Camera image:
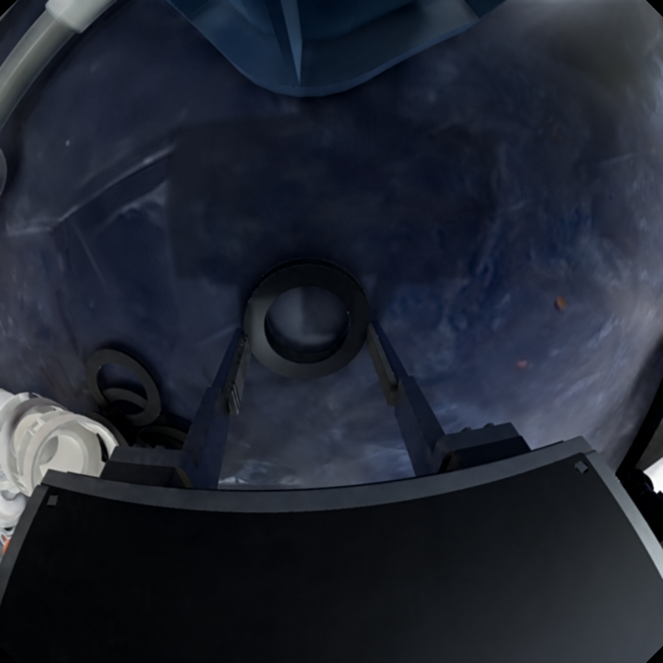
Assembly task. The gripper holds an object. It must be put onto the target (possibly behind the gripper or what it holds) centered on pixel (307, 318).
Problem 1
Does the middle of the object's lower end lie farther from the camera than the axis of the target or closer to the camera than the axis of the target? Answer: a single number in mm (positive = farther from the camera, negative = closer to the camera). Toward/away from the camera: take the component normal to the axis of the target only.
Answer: 1.9
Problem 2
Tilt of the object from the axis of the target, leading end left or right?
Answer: Left
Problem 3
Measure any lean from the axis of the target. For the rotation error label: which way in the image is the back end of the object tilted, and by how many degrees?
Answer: Right, 5°
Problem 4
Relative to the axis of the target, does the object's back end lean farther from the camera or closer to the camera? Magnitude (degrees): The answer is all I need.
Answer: 1° closer
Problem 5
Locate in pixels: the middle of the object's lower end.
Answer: [307, 325]
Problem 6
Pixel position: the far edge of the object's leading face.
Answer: [303, 377]
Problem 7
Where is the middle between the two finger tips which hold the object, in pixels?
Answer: [307, 335]
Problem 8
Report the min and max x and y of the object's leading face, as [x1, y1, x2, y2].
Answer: [244, 264, 368, 377]
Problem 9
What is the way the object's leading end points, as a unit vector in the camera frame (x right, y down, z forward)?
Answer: [-0.13, -0.45, 0.88]
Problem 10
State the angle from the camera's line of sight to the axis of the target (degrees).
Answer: 26
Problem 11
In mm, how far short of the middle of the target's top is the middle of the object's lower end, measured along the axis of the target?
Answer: 4.5 mm
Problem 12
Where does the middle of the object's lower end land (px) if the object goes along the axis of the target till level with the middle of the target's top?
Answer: [307, 321]
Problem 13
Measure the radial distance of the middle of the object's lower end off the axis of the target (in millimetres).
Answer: 1.9
